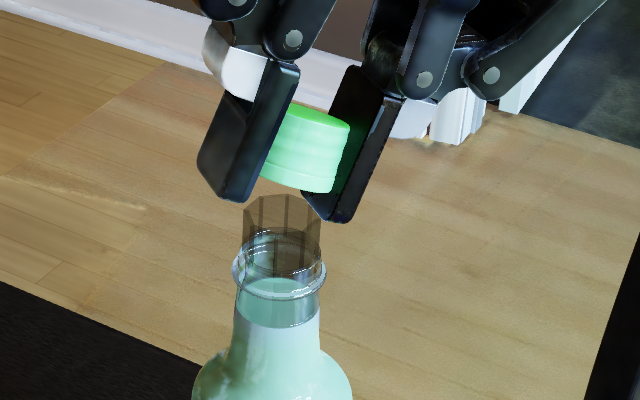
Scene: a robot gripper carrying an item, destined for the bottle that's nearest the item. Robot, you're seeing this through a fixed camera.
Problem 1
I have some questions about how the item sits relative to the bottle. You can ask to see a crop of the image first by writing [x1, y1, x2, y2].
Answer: [140, 90, 330, 280]
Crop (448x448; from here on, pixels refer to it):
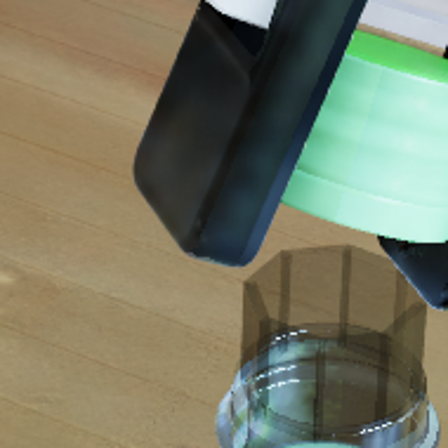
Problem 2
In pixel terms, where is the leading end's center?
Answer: (337, 203)
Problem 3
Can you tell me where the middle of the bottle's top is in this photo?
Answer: (335, 293)
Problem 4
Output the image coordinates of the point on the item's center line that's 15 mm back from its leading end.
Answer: (378, 73)
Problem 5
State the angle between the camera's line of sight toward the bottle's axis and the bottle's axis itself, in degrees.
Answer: 56.2°
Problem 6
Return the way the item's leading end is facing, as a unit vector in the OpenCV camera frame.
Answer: [-0.30, 0.94, 0.16]
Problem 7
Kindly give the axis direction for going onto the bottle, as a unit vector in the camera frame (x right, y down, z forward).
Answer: [-0.06, 0.84, 0.55]
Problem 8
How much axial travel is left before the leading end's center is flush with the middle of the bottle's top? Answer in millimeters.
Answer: 12 mm
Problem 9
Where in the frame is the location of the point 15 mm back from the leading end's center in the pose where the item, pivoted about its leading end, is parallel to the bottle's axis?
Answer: (343, 84)
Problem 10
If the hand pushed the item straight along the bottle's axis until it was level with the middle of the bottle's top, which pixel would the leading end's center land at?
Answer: (332, 293)
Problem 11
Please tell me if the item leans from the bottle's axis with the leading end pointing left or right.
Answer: left
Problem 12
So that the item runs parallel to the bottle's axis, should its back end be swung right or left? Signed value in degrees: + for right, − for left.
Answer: -14.4
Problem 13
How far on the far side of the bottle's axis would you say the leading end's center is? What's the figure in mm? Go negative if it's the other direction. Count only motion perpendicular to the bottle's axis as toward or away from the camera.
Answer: 0
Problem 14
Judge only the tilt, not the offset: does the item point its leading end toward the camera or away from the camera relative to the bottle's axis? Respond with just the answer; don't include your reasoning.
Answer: toward
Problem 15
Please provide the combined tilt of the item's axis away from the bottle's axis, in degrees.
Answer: 26.8°
